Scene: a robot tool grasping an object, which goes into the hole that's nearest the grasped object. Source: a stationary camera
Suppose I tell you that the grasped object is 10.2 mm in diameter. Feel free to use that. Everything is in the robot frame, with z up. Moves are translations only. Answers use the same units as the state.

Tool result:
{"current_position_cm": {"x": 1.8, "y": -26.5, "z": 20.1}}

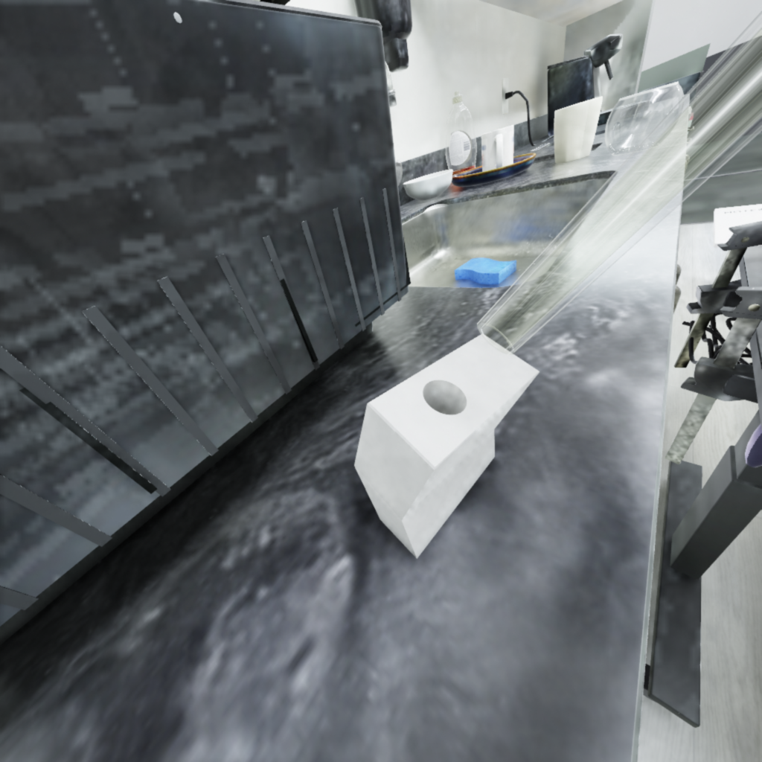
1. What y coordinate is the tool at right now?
-26.5 cm
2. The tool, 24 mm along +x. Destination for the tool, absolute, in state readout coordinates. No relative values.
{"x": 4.2, "y": -26.5, "z": 20.1}
